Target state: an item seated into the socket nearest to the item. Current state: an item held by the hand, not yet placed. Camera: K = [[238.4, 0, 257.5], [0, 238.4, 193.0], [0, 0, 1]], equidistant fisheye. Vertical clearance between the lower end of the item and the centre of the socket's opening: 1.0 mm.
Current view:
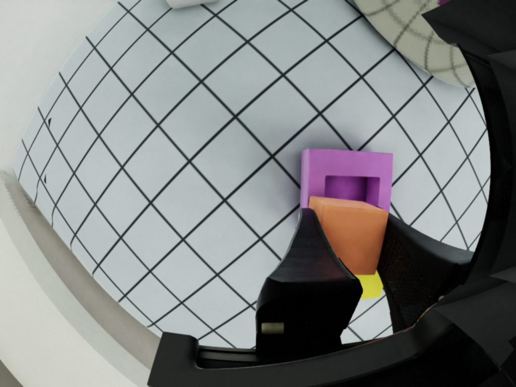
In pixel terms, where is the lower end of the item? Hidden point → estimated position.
(333, 226)
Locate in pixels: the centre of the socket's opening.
(352, 205)
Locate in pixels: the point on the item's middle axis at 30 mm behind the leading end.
(350, 241)
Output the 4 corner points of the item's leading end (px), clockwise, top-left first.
(309, 195), (363, 201), (354, 253), (301, 250)
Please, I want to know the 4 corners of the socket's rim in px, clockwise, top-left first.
(325, 175), (380, 177), (375, 232), (321, 233)
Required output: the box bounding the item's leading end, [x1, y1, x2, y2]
[301, 195, 363, 253]
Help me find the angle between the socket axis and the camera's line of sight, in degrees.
22.7°
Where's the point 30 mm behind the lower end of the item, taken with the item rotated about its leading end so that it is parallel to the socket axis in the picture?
(349, 242)
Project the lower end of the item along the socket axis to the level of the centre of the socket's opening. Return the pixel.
(333, 225)
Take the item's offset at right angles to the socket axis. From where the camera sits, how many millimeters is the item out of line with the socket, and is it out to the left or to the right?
11 mm, to the left
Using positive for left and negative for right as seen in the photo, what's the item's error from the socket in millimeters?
+11 mm
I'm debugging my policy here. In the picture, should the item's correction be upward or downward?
Upward
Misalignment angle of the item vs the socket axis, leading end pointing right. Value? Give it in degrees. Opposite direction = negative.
-0.8
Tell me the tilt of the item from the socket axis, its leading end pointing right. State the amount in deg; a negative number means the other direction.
-0.8
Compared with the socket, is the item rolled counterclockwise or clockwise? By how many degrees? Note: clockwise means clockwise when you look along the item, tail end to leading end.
clockwise, 5.2°
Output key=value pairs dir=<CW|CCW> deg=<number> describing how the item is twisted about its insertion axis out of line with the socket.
dir=CW deg=5.2
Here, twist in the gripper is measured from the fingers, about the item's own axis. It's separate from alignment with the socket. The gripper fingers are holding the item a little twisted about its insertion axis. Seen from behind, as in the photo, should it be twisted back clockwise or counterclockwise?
Counterclockwise
